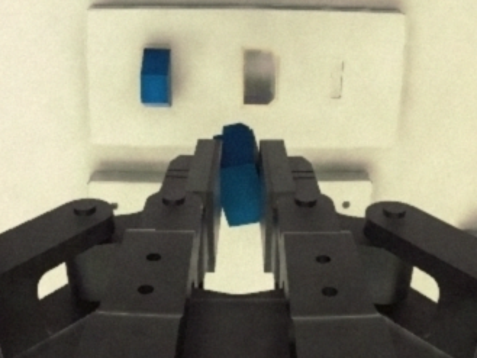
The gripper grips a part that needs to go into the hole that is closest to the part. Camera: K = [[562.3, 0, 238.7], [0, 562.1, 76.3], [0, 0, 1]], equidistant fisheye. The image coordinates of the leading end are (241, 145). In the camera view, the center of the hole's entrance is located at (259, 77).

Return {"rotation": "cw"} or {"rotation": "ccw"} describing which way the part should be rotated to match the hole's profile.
{"rotation": "cw"}
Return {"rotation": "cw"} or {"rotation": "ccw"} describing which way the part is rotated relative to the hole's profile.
{"rotation": "ccw"}
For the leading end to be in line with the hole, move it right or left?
Right
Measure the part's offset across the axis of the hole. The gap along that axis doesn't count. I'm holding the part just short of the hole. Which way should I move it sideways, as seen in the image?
Right.
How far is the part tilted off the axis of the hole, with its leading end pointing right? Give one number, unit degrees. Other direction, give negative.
7
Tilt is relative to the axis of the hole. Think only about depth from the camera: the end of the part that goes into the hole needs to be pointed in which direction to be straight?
Away from the camera
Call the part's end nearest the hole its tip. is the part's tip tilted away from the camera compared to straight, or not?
no
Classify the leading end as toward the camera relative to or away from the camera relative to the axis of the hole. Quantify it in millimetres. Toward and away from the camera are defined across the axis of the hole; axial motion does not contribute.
Away, 12.0 mm
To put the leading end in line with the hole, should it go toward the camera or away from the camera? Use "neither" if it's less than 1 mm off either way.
Toward
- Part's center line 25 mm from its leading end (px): (241, 195)
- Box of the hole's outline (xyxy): [243, 49, 275, 104]
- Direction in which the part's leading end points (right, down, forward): [0.01, -0.45, 0.89]
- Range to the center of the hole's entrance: 20.1 cm
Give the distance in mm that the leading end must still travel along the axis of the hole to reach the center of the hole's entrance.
Hard to tell when looking along the axis: about 12 to 33 mm. A look from the side would settle it.
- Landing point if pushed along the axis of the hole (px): (236, 117)
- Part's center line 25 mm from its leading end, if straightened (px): (247, 176)
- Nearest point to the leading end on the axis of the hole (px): (269, 99)
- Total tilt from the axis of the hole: 14°
